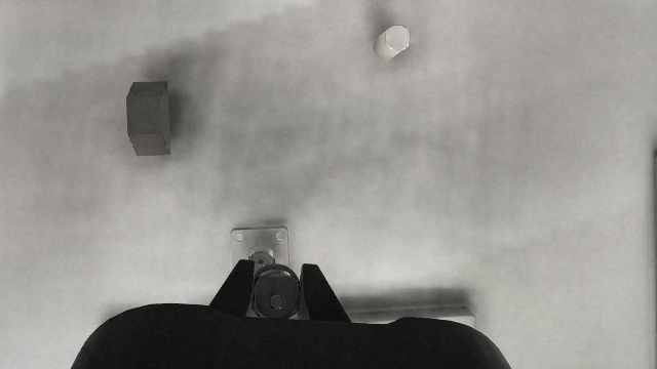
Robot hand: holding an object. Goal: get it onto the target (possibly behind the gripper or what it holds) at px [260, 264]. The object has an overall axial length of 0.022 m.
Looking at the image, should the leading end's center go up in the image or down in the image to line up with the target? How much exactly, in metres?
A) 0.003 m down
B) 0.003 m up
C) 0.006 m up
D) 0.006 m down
C

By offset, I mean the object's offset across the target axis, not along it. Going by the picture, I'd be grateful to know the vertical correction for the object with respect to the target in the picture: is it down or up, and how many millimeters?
Up, 6 mm

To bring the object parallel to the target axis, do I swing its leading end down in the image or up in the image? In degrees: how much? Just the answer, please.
up, 2°

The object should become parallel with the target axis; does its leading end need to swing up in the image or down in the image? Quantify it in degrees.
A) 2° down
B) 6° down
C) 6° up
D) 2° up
D

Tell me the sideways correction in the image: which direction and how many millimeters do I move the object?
Left, 4 mm
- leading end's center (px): (274, 289)
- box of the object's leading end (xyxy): [248, 263, 300, 315]
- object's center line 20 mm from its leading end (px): (276, 300)
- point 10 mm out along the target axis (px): (261, 270)
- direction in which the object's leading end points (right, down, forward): [-0.10, 0.00, 0.99]
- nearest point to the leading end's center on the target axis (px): (261, 267)
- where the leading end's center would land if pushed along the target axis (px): (274, 285)
